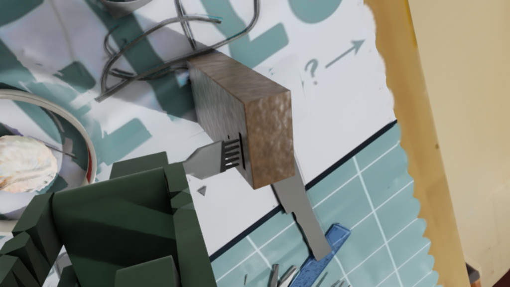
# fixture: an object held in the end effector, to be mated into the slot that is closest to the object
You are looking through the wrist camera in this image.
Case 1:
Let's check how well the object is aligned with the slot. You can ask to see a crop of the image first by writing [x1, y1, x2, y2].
[160, 100, 260, 200]
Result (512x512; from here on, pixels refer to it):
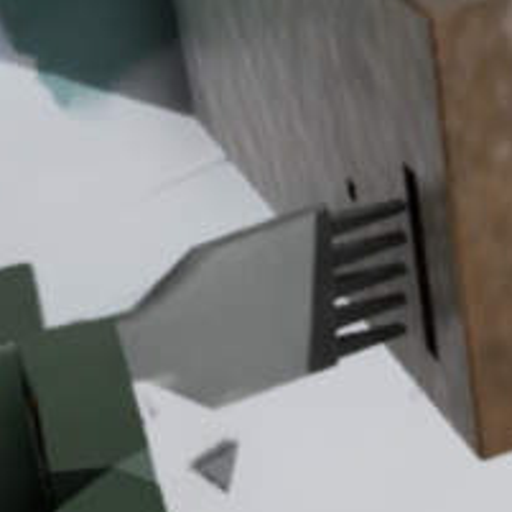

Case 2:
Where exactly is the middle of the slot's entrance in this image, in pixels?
(421, 264)

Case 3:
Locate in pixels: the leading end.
(407, 266)

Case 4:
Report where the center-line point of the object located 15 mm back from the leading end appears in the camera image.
(263, 309)

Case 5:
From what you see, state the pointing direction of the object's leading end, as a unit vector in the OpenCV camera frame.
[0.90, -0.27, 0.35]

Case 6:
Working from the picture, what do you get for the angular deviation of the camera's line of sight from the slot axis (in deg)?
72.9

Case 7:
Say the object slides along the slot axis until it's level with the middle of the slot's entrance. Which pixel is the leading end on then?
(411, 264)

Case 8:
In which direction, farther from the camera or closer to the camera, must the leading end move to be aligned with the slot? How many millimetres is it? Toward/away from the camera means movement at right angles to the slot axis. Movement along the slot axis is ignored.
3 mm closer

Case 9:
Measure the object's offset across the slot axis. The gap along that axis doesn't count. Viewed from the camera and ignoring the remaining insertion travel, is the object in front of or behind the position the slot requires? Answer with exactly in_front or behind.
behind

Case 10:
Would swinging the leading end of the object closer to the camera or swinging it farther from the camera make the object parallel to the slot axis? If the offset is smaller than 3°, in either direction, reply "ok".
ok

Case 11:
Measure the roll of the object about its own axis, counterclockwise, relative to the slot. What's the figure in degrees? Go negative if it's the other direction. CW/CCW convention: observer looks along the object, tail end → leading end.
-8.5
